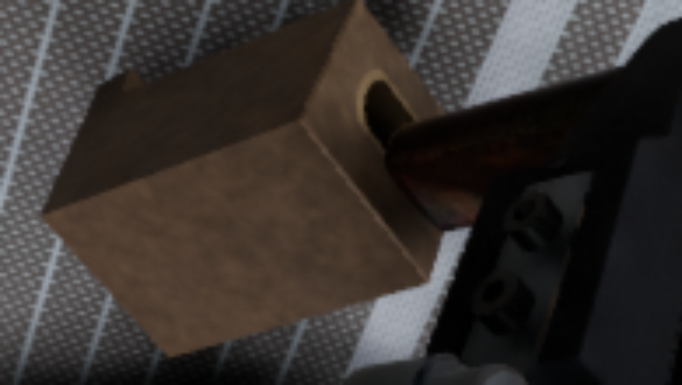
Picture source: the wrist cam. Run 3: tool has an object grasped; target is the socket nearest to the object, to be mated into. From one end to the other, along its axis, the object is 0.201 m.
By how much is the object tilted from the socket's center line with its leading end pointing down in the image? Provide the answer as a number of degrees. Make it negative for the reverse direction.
-3
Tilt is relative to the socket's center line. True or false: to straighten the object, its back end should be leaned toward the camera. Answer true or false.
false
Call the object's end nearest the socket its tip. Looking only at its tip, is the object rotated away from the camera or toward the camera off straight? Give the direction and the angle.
Away from the camera, 12°
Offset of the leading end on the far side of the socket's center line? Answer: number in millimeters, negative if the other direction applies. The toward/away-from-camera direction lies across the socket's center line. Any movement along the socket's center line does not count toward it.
-0.5
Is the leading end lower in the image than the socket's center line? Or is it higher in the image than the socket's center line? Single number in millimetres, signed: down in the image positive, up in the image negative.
+7.2
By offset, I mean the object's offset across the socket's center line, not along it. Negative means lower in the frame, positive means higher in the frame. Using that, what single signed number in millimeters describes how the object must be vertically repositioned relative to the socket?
+7.2 mm
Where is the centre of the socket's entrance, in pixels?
(400, 135)
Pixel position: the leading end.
(416, 180)
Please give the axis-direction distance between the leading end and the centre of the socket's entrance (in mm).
0.8 mm
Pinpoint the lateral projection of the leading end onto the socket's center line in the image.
(404, 133)
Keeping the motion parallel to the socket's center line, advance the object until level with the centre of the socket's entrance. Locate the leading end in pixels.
(413, 181)
